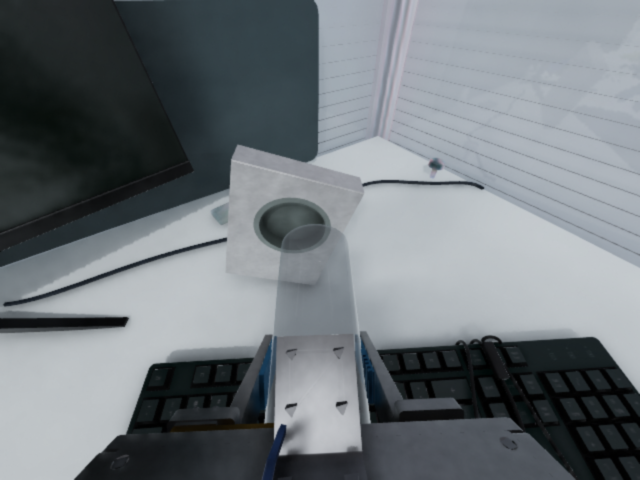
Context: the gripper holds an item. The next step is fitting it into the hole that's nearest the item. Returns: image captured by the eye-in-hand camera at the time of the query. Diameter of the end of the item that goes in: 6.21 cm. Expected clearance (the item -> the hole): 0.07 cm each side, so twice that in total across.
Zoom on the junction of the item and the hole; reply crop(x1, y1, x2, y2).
crop(230, 190, 420, 380)
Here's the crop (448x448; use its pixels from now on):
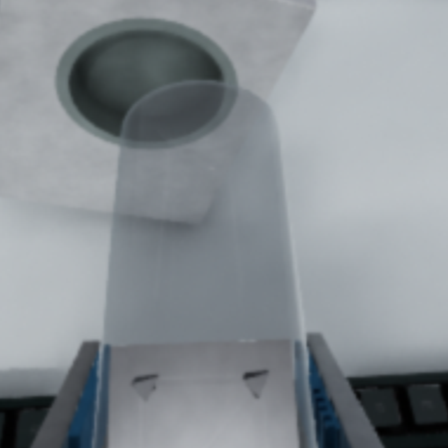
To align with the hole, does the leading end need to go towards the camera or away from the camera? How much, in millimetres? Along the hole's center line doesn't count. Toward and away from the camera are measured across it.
5 mm towards
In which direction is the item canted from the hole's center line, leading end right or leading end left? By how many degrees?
1 degree right
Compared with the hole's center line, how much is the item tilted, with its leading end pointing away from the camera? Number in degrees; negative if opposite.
-6
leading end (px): [200, 124]
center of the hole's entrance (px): [147, 91]
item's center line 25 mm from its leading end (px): [201, 178]
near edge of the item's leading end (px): [203, 77]
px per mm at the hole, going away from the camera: 1.8
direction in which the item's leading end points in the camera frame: [-0.02, -0.80, 0.61]
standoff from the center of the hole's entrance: 14 mm
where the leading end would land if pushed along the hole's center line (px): [199, 100]
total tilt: 6 degrees
